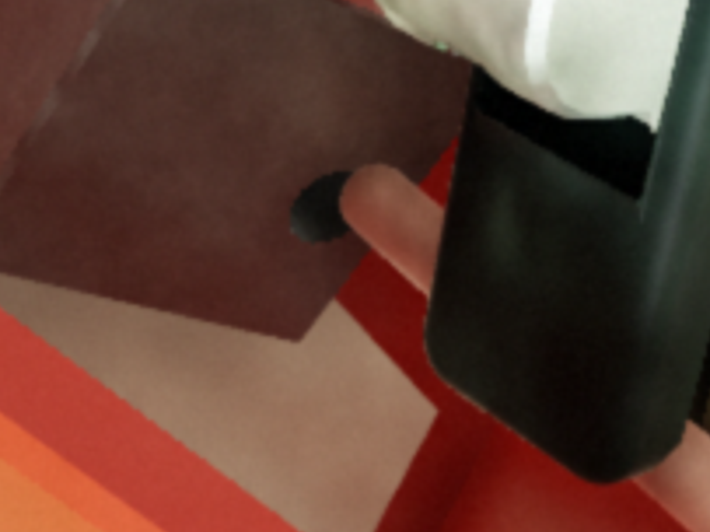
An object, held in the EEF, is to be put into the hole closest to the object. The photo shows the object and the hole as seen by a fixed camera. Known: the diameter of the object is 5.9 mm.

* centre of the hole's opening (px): (331, 207)
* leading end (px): (360, 186)
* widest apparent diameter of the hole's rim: 91 px
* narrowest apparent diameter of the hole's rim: 61 px
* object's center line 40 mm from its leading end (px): (687, 472)
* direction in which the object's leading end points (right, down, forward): [-0.63, -0.59, 0.51]
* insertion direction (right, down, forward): [-0.49, -0.71, 0.51]
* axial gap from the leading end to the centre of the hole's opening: 2.2 mm
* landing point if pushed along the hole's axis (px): (348, 169)
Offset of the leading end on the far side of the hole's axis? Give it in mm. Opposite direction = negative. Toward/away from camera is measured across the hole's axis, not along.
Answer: -2.7
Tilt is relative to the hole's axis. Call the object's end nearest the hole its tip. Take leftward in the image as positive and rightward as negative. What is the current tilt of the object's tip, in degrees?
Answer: 11°
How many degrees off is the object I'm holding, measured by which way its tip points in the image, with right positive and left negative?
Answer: -11°
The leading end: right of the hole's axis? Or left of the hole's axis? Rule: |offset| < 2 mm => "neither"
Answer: right
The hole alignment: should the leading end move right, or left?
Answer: left
